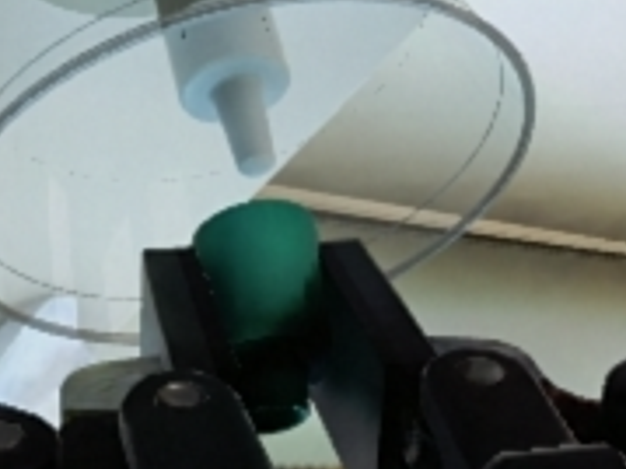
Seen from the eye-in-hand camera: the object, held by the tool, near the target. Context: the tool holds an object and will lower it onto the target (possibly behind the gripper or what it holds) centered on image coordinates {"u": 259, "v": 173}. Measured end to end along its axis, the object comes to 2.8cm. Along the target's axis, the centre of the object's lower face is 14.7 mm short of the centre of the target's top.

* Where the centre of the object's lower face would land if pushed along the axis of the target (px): [228, 143]
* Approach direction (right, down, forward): [-0.16, -0.79, 0.59]
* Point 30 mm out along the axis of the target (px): [311, 354]
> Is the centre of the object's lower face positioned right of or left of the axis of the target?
Left
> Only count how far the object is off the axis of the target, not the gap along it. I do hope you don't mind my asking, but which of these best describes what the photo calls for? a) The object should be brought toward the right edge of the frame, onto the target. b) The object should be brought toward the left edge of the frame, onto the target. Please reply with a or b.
a
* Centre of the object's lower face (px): [252, 231]
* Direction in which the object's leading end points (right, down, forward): [-0.01, -0.80, 0.60]
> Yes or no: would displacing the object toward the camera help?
No
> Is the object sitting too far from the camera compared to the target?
No
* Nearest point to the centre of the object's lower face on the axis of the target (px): [284, 258]
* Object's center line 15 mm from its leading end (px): [262, 330]
